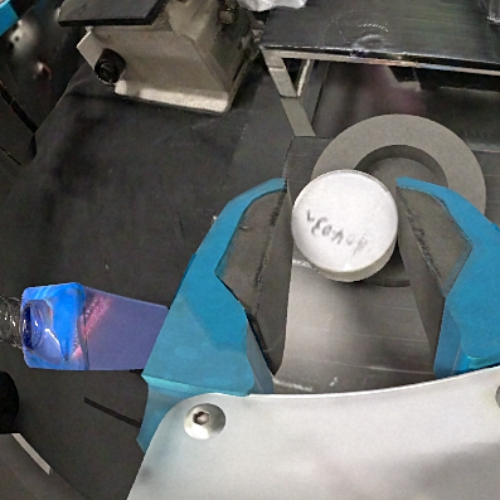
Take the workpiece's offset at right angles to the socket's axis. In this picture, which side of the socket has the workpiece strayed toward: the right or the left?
It has strayed toward the left.
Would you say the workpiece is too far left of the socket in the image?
Yes
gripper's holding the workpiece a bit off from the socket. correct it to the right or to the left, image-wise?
to the right
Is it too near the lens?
Yes
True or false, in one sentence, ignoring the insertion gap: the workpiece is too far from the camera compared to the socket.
False, it is not too far from the camera.
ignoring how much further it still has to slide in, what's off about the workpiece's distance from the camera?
it's too close
